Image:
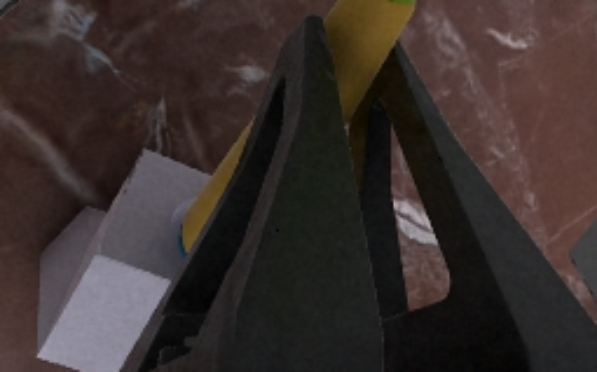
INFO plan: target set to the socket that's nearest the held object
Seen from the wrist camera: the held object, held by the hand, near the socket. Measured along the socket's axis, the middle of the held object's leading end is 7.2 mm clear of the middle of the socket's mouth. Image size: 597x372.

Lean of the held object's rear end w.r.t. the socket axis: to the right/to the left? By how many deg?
1° left

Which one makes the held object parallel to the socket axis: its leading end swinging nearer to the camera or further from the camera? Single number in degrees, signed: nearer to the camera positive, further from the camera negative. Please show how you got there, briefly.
If it were straight, the held object would be seen about 43° from end-on
It's seen about 35° from end-on
Its rear end leans 43 - 35 = 8° nearer to the camera, so its leading end points further from the camera
So: +8

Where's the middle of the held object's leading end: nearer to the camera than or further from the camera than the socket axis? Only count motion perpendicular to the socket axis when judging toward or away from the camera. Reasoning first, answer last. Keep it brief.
Leading end at (221, 243), socket at (214, 234)
Gap along the axis ≈ 7.2 mm
Pushed straight in, it lands at (211, 258)
Its miss has a component of 21.6 px nearer to the camera
Scale that way ≈ 2.67 px/mm
Offset = 21.6 / 2.67 = 8.1 mm
So: Nearer
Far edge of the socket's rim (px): (234, 206)
